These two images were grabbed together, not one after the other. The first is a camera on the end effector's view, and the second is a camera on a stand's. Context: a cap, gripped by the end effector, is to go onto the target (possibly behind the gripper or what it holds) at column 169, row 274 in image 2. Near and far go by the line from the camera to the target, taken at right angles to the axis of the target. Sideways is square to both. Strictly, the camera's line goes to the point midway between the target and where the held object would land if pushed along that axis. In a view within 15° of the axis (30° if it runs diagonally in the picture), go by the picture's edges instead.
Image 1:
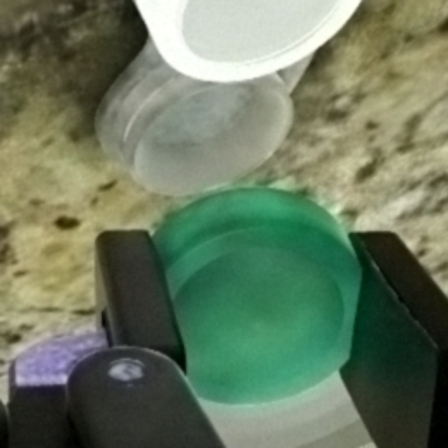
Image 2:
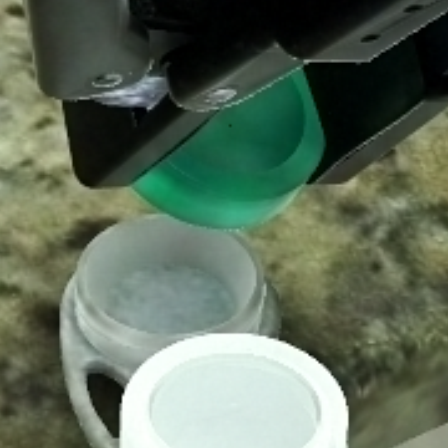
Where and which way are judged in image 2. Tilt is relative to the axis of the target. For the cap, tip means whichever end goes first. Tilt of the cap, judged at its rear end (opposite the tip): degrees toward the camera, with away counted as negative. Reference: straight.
15°
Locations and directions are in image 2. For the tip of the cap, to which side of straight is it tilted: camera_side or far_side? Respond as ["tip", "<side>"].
["tip", "far_side"]
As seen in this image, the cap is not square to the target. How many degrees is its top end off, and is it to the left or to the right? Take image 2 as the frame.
21 degrees, to the right
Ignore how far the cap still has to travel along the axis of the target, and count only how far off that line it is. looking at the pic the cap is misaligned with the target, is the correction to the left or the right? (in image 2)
to the left
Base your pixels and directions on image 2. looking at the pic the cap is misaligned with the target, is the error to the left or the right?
to the right
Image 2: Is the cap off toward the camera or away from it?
away
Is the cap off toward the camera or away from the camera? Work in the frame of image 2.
away from the camera
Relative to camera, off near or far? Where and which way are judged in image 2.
Far
